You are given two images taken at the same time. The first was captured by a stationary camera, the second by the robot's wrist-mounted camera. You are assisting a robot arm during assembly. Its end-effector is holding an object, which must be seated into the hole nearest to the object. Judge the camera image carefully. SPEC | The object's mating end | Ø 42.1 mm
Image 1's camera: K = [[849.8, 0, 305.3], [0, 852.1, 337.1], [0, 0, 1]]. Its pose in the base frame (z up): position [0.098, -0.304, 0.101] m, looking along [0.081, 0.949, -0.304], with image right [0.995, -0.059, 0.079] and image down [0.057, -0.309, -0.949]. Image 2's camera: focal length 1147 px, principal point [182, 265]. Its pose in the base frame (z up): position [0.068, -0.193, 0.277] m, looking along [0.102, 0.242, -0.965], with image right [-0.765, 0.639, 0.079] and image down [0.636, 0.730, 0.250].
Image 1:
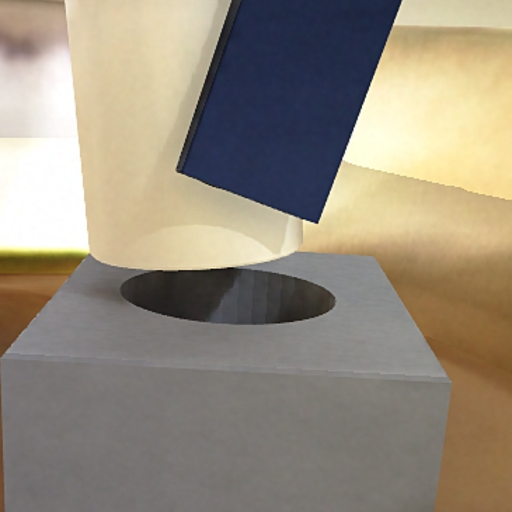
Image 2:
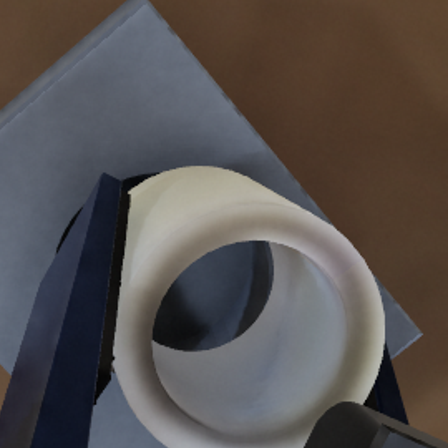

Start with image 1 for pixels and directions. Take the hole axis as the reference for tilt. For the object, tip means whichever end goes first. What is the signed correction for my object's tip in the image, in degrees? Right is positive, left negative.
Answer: -5.7°
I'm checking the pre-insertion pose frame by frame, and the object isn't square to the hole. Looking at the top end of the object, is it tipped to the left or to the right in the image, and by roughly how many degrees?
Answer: To the left, about 5.7°
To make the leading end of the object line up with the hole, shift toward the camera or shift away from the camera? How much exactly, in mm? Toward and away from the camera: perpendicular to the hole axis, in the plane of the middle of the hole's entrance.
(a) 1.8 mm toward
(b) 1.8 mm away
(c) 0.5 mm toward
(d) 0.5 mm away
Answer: a
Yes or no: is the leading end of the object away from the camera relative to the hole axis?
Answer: Yes
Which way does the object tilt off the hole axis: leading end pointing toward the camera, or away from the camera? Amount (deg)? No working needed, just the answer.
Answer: 1.6° toward
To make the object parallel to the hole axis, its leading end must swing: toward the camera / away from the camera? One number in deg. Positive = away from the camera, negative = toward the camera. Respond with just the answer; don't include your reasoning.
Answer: +1.6
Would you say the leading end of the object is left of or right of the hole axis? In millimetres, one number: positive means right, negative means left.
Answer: -6.7
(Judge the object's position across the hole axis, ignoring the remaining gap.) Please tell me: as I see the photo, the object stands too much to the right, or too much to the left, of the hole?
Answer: Too much to the left
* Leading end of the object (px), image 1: [197, 248]
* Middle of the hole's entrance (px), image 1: [229, 292]
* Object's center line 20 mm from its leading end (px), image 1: [191, 146]
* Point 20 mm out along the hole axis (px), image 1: [234, 192]
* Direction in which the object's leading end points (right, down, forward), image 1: [0.02, 0.96, 0.29]
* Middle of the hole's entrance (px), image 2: [161, 279]
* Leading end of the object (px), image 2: [196, 274]
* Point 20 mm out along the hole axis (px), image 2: [168, 308]
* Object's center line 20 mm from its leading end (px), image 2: [217, 298]
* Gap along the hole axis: 8.2 mm
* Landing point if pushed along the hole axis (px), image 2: [192, 264]
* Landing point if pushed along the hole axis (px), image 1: [196, 288]
